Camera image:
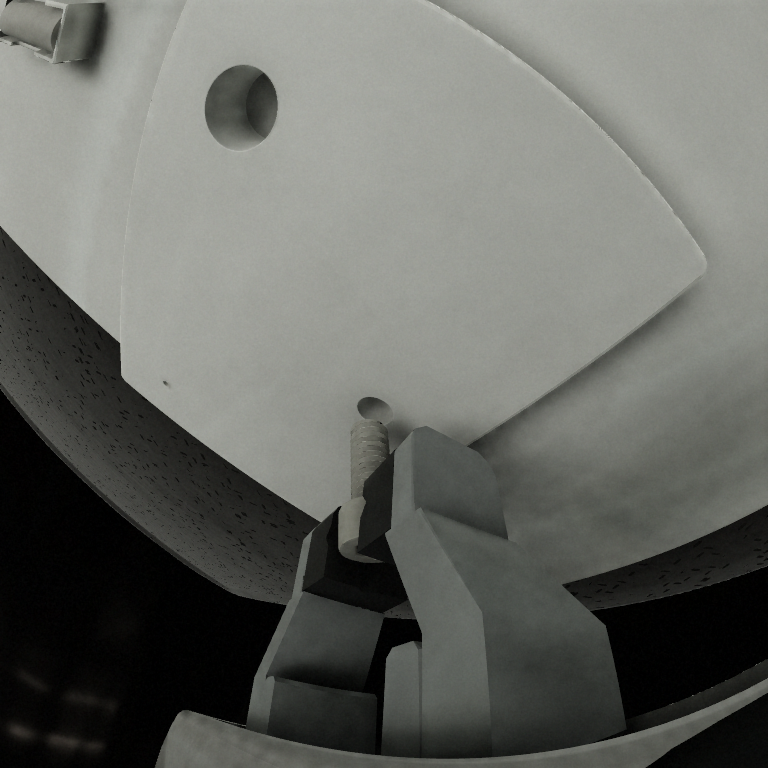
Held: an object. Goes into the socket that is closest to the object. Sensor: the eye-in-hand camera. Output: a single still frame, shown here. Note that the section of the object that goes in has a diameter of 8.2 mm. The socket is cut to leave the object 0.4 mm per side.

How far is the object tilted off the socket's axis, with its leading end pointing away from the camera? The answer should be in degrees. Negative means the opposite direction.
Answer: +7
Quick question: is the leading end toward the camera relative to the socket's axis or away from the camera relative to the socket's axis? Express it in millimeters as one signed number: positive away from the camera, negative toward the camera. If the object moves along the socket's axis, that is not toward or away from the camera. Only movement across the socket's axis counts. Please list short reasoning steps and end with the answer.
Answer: Leading end at (369, 431), socket at (374, 411)
Gap along the axis ≈ 8.9 mm
Pushed straight in, it lands at (381, 404)
Its miss has a component of 9.7 px toward the camera
Scale that way ≈ 2.79 px/mm
Offset = 9.7 / 2.79 = 3.5 mm
Final answer: -3.5
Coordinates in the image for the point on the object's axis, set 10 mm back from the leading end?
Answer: (370, 467)
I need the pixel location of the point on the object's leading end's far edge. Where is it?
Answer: (364, 443)
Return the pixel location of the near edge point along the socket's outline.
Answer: (380, 400)
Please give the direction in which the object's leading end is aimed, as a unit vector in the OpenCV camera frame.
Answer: [-0.06, -0.66, 0.75]
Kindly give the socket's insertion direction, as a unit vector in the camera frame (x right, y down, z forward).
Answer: [0.31, -0.63, 0.71]
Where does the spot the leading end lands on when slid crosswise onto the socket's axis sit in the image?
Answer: (362, 438)
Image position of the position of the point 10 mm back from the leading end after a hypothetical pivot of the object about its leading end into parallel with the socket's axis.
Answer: (352, 466)
